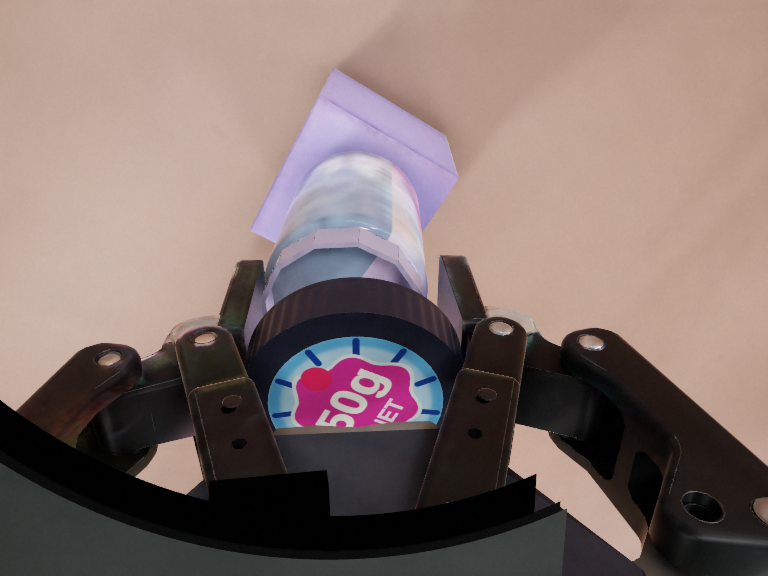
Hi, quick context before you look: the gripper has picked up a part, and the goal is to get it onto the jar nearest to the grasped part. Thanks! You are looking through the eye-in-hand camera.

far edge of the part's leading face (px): (345, 440)
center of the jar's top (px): (343, 315)
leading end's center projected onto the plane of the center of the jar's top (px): (359, 315)
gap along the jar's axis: 23.7 mm

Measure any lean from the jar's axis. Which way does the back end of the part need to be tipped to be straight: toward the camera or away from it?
The back end needs to be tipped toward the camera.

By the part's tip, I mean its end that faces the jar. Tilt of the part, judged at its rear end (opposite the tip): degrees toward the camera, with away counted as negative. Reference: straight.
-4°

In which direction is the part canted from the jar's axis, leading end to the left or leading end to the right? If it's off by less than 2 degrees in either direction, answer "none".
left

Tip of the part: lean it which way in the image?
Right
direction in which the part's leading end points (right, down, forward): [-0.04, -0.55, 0.83]
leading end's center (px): (355, 366)

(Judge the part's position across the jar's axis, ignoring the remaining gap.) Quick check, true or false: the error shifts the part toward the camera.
True

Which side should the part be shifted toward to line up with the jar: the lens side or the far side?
the far side
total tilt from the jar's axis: 5 degrees
